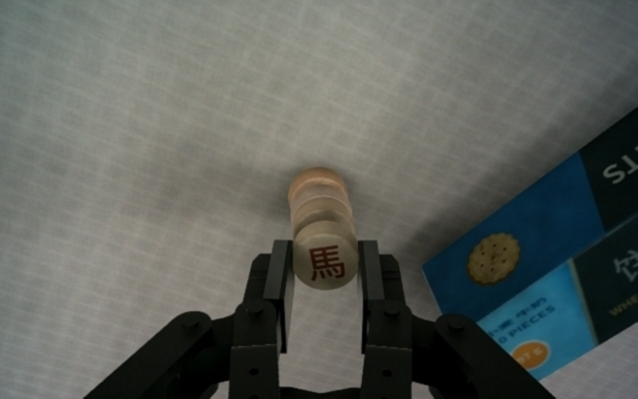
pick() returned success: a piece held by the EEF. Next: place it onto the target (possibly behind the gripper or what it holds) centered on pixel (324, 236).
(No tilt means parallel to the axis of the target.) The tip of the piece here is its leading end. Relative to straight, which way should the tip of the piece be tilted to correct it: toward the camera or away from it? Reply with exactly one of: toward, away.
toward
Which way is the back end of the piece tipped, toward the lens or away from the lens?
Toward the lens
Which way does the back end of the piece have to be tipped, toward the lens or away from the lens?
Away from the lens
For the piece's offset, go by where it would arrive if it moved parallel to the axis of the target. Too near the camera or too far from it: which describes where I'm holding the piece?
Too near the camera.
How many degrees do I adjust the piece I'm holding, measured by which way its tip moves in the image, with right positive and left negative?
-5°
